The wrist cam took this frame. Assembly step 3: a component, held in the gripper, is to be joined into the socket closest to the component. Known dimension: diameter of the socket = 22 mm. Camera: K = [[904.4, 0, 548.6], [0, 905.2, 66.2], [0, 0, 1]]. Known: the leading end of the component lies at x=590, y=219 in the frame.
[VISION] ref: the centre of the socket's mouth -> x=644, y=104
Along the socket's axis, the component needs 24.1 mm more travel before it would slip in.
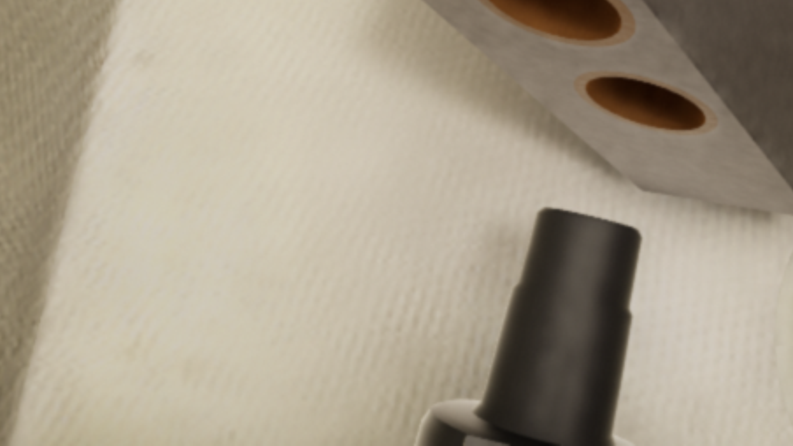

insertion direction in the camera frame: [0.30, -0.89, 0.34]
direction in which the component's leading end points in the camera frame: [0.23, -0.95, 0.21]
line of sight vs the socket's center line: 71 degrees
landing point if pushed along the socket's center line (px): x=631, y=84
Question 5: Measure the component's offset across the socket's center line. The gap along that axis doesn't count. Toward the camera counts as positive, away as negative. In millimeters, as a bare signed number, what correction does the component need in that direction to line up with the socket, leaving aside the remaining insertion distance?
-7.8
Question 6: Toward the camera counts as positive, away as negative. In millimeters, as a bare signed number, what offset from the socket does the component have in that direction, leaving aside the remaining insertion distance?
7.8
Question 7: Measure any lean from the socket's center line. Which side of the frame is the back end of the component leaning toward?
Right
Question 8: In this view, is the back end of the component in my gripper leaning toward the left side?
No
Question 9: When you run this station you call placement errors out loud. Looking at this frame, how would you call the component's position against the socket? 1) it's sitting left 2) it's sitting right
1
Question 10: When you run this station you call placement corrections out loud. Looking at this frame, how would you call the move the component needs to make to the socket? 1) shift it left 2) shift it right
2
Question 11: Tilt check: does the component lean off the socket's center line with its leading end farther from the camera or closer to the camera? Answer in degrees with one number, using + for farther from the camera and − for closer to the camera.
-8
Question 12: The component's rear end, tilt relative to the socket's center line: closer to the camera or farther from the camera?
farther
